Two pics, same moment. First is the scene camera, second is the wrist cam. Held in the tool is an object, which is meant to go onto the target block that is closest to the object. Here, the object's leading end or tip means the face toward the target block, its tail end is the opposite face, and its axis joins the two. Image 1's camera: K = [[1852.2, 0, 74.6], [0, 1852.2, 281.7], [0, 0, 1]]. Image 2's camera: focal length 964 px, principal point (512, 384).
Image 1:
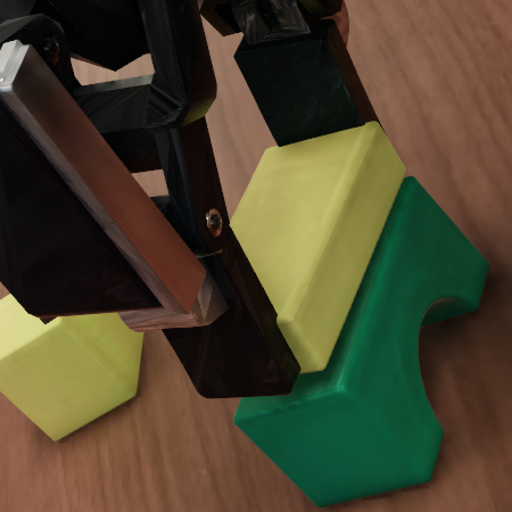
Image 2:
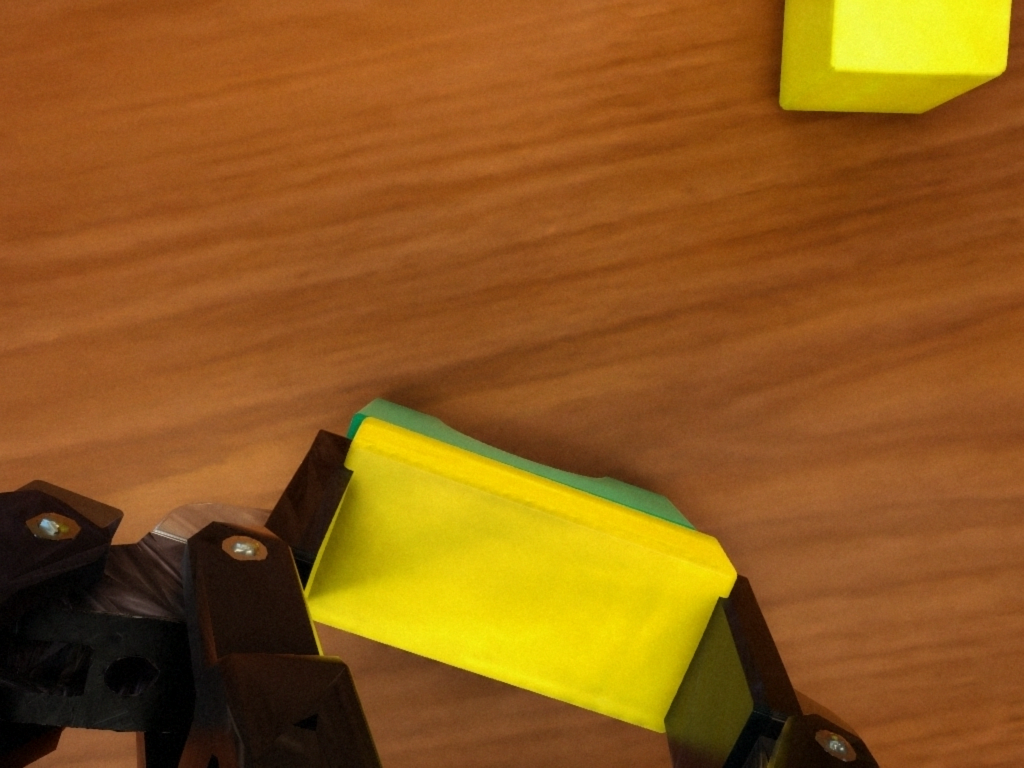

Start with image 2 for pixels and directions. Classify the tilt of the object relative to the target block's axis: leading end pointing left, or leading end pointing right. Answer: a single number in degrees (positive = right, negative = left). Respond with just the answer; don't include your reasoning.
-1

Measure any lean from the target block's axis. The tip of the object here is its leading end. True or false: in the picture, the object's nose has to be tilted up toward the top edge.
False

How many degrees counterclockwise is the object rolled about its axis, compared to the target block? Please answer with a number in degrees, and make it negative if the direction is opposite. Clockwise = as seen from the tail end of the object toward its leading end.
-1

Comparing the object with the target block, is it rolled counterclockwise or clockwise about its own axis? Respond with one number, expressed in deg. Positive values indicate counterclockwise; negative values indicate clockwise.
-1

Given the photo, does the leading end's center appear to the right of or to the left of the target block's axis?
right

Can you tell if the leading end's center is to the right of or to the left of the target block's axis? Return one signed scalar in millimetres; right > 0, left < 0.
2

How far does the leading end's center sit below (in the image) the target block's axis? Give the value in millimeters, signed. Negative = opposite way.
-1

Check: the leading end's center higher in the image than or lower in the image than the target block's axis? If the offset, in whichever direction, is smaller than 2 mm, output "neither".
neither

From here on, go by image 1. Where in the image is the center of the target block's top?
(323, 294)

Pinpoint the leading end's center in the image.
(310, 278)

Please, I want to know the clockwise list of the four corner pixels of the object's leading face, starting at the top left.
(297, 196), (410, 169), (326, 372), (205, 392)

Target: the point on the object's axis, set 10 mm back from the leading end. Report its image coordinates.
(287, 242)

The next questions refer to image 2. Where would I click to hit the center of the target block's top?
(499, 554)

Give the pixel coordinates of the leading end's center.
(514, 555)

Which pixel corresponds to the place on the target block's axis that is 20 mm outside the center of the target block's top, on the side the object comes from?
(500, 588)

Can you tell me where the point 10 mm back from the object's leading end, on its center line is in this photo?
(515, 581)

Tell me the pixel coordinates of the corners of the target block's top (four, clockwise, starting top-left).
(353, 410), (702, 530), (642, 694), (295, 578)

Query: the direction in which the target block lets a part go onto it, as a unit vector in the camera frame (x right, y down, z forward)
[-0.02, -0.07, 1.00]

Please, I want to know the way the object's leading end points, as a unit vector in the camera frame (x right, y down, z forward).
[-0.03, -0.22, 0.98]

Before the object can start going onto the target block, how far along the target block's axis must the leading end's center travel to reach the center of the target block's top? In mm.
4 mm

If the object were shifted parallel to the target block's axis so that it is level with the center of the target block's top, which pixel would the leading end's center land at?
(513, 550)

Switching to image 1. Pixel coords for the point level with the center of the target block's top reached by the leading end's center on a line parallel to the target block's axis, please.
(321, 288)
